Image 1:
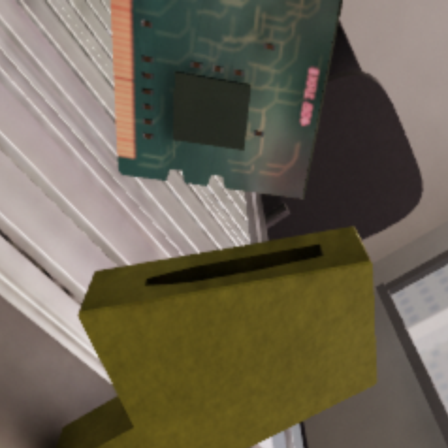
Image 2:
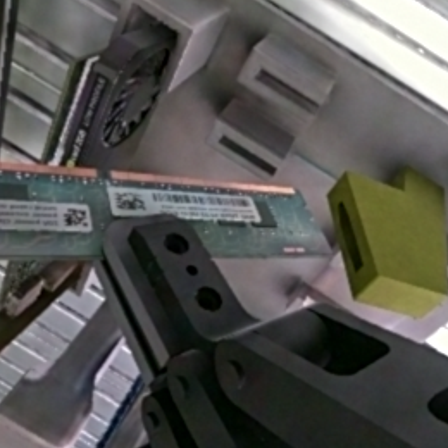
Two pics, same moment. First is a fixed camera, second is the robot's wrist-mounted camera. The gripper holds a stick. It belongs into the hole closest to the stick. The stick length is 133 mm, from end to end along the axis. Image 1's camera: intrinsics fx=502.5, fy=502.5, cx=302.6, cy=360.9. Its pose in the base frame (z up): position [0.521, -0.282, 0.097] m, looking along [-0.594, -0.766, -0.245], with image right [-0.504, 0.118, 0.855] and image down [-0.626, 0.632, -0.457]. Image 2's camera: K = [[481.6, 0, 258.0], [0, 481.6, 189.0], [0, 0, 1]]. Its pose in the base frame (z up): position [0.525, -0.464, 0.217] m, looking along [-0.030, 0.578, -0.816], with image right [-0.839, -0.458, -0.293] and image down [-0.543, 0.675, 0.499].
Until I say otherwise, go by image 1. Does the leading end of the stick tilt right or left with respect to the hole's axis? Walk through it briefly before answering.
Leading end at (214, 186)
20 mm back along its center line: (225, 49)
If it were straight, that would be at (181, 48)
The difference has a component of 42.3 px right
At about 7.0 px/mm, that's 42.3 / 7.0 = 6.0 mm
Its tail end leans asin(6.0 / 20) = 17° that way, so its leading end points left
Final answer: left
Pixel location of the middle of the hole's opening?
(234, 266)
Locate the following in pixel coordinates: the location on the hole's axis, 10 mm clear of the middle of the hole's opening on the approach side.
(222, 216)
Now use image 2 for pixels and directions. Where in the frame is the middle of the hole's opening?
(348, 234)
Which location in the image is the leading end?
(314, 221)
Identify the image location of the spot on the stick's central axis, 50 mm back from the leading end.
(185, 215)
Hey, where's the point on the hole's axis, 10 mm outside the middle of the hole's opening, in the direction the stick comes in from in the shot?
(325, 226)
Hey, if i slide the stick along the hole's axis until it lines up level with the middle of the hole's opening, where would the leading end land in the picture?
(349, 232)
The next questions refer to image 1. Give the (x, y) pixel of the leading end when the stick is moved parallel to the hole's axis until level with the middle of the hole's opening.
(233, 264)
